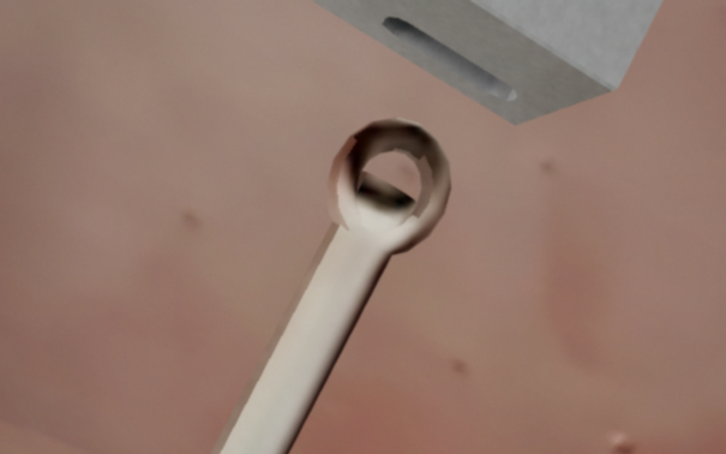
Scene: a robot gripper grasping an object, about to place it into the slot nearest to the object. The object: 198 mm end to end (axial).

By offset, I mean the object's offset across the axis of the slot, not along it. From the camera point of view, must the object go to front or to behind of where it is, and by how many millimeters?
To front, 20 mm

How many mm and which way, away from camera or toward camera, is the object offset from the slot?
20 mm away from the camera.
